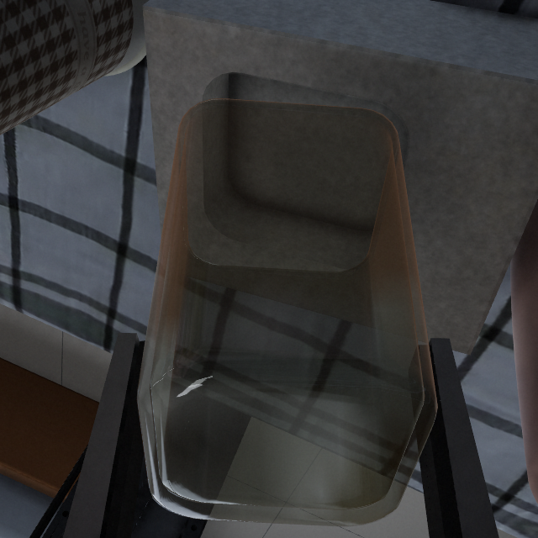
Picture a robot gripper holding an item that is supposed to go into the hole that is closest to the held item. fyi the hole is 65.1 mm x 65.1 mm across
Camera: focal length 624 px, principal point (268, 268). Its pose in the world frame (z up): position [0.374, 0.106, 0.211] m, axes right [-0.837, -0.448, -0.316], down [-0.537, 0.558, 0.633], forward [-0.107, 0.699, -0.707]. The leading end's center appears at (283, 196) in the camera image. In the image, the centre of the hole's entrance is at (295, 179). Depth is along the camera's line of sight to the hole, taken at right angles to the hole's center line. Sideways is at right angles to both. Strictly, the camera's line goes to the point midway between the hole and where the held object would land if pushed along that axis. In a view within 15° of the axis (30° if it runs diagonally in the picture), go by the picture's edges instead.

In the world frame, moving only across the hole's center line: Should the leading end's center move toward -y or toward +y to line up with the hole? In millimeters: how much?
+y, 0.7 mm
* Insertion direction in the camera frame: [0.32, -0.63, 0.71]
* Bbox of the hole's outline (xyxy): [201, 64, 417, 277]
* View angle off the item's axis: 35.9 degrees
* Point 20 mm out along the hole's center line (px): (276, 214)

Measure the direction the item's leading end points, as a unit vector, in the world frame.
[0.27, 0.13, -0.96]

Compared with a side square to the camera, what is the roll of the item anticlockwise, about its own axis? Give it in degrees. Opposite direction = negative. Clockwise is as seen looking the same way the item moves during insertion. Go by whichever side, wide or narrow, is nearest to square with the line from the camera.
-4.2
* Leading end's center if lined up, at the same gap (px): (285, 199)

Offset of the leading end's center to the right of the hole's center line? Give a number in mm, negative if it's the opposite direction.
-1.0

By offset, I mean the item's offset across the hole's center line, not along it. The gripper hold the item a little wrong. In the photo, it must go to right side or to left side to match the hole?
Right side
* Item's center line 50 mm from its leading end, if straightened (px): (224, 304)

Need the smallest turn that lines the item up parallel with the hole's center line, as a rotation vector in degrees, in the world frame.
[-7, 16, 0]

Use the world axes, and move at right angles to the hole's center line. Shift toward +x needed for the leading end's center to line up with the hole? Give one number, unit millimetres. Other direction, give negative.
-1.1
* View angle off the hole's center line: 36.6 degrees
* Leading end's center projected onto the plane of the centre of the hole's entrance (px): (294, 176)

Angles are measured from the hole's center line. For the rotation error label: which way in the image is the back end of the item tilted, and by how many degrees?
Right, 16.2°

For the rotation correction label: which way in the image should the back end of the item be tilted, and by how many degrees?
Left, 16.2°

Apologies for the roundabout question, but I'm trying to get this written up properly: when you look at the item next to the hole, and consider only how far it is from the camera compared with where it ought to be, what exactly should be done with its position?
Move it farther from the camera

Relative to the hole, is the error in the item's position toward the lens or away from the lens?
Toward the lens

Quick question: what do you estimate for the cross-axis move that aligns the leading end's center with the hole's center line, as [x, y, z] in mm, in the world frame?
[-1.1, 0.7, 0.0]
